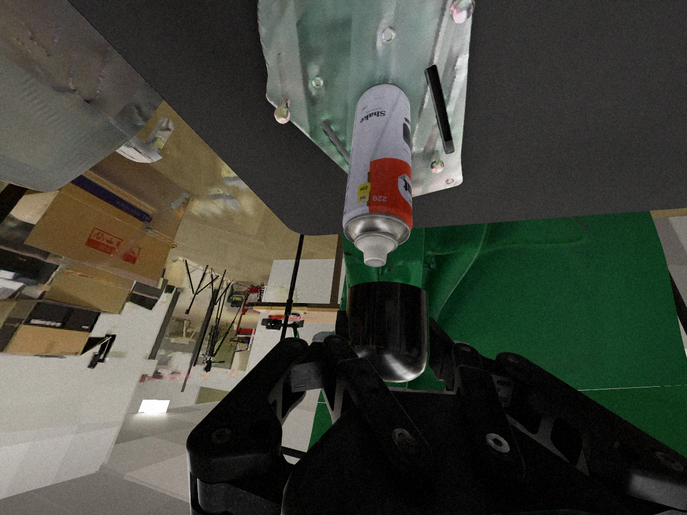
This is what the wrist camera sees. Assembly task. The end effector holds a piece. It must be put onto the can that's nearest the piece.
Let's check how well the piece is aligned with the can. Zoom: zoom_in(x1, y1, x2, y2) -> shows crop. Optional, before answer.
zoom_in(300, 240, 470, 410)
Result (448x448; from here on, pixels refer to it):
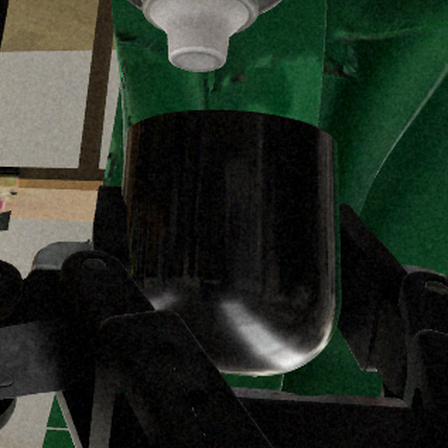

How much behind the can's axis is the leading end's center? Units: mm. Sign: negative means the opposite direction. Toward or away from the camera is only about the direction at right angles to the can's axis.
2.4

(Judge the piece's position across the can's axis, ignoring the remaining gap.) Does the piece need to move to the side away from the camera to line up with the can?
No

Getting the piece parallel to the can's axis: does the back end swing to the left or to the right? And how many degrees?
0°

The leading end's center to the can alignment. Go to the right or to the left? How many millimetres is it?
9.1 mm left

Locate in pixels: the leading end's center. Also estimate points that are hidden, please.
(228, 143)

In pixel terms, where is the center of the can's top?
(196, 62)

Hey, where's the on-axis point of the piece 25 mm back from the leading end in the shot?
(225, 243)

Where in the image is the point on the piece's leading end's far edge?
(225, 168)

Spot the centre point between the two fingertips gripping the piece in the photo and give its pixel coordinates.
(215, 222)

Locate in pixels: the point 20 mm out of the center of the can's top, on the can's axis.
(193, 133)

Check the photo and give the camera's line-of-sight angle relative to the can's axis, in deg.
67

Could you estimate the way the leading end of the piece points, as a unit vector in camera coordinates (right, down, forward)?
[0.10, -0.91, 0.41]

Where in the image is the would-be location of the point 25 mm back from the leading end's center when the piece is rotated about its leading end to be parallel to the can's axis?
(226, 243)

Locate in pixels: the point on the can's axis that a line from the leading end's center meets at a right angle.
(193, 138)

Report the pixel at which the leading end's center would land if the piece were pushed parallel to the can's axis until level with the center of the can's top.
(230, 66)
